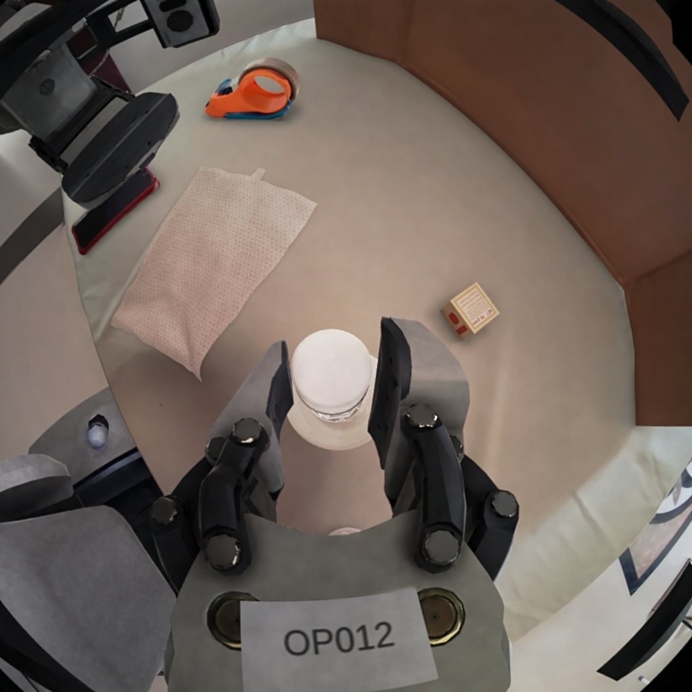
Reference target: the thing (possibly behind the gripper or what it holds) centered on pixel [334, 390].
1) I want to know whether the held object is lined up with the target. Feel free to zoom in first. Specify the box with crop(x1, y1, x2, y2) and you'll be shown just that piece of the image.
crop(260, 310, 390, 440)
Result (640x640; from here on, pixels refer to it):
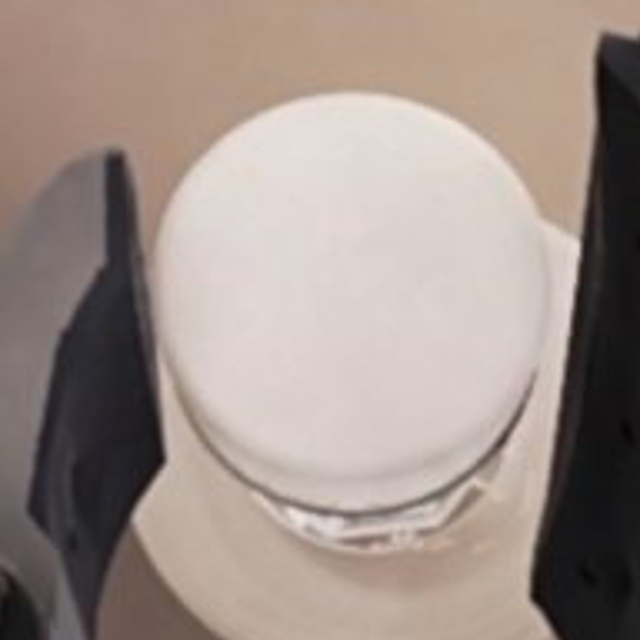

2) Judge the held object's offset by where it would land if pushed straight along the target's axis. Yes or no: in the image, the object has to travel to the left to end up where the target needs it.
No

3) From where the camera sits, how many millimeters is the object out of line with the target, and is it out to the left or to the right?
1 mm, to the left

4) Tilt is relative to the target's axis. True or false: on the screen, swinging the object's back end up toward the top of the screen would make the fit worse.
True

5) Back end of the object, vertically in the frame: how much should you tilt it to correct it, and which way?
8°, down

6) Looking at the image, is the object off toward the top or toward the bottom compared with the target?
It's off toward the top of the image.

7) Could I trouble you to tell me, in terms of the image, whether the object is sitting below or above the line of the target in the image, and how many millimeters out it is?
Above, 5 mm
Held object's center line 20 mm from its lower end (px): (348, 278)
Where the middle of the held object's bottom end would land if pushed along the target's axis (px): (355, 340)
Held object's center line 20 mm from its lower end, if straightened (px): (345, 313)
